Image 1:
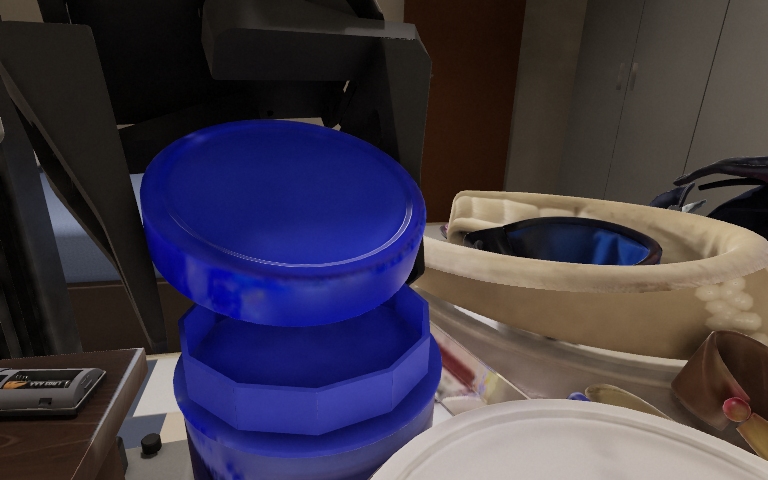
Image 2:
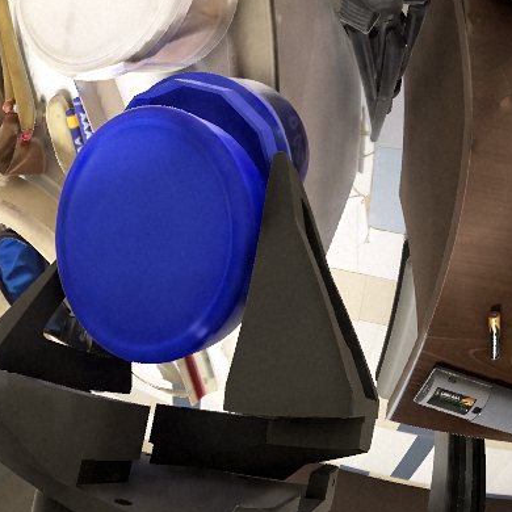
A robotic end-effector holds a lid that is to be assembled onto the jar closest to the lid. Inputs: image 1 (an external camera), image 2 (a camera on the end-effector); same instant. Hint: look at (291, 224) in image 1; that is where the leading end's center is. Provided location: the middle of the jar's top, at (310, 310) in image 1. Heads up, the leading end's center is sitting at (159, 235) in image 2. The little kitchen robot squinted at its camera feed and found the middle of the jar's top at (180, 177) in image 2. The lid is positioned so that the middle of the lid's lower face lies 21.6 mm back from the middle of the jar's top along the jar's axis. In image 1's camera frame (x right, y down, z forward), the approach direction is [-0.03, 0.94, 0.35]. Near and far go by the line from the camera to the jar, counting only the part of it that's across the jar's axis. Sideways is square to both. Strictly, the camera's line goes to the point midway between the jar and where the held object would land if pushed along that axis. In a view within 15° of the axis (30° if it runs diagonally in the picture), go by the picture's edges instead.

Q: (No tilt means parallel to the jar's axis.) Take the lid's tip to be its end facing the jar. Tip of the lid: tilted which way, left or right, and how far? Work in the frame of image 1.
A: 7° to the left
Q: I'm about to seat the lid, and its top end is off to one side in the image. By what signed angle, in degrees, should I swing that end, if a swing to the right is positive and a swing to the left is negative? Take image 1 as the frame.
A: -7°
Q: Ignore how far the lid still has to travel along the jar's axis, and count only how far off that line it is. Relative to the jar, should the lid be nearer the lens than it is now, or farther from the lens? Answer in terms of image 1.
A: Nearer
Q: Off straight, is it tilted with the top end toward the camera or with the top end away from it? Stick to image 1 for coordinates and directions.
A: Top toward
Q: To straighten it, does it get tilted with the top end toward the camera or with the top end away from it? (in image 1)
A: Top away
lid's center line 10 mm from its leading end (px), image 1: (293, 196)
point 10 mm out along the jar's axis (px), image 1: (309, 278)
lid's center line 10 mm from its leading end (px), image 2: (138, 234)
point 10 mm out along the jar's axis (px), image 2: (165, 184)
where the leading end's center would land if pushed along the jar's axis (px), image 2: (192, 214)
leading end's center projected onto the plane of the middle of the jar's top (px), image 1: (294, 290)
